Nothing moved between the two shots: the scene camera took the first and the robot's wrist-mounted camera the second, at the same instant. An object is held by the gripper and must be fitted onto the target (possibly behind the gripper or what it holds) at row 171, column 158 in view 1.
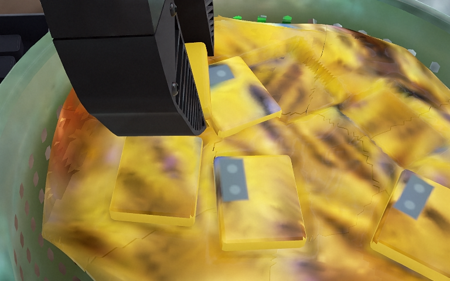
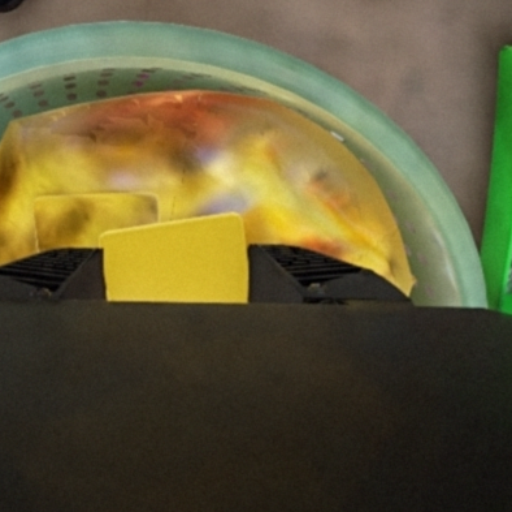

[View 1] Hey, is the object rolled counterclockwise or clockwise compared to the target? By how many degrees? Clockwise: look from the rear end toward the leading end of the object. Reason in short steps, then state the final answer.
Across its leading end, its midline runs from (131, 97) to (210, 83)
Matched to the target, that would run from (131, 93) to (210, 86)
So it's rolled about 7° counterclockwise
Final answer: 7° counterclockwise

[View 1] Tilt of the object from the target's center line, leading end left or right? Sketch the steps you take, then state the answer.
Leading end at (170, 90)
10 mm back along its center line: (163, 71)
If it were straight, that would be at (170, 71)
The difference has a component of 6.6 px left
At about 2.65 px/mm, that's 6.6 / 2.65 = 2.5 mm
Its rear end leans asin(2.5 / 10) = 14° that way, so its leading end points right
Final answer: Right

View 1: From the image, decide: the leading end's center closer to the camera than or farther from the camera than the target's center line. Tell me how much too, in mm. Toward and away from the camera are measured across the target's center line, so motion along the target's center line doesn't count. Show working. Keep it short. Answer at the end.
View 1: leading end at (170, 90), target at (158, 171)
View 2: leading end at (177, 276), target at (96, 247)
Let g be the gap along the axis, d the offset away from view 1's camera, and s the offset to the right in view 1
s ≈ 4.9 mm
In view 1 it looks 31.8 mm out along the axis: 0.58 g + 0.82 d - 0.02 s = 31.8
In view 2 it looks 0.5 mm out along the axis: 0.42 g - 0.44 d + 0.79 s = 0.5
Solving: g = 18.8 mm, d = 25.6 mm
Final answer: 25.6 mm farther

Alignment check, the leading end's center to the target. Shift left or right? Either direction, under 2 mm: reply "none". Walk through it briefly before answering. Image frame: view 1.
Leading end at (170, 90), target at (158, 171)
Gap along the axis ≈ 19.1 mm
Pushed straight on, it lands at (170, 121)
Its miss has a component of 12.1 px right
Scale that way ≈ 2.47 px/mm
Offset = 12.1 / 2.47 = 4.9 mm
Final answer: Left
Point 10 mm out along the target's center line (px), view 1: (158, 156)
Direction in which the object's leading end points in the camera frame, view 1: [0.17, 0.63, 0.76]
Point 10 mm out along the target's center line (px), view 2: (92, 260)
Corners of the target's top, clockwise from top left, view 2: (30, 202), (157, 197), (161, 290), (42, 292)
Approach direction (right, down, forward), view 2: [0.00, -0.48, 0.88]
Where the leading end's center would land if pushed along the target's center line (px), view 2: (178, 249)

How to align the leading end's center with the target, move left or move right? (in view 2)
Left

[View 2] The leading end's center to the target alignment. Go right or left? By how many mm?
25.7 mm left

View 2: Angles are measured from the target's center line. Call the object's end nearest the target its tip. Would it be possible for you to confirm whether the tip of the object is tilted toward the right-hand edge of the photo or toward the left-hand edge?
It is tilted toward the right-hand edge.

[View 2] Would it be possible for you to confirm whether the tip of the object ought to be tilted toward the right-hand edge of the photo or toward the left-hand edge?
It ought to be tilted toward the left-hand edge.
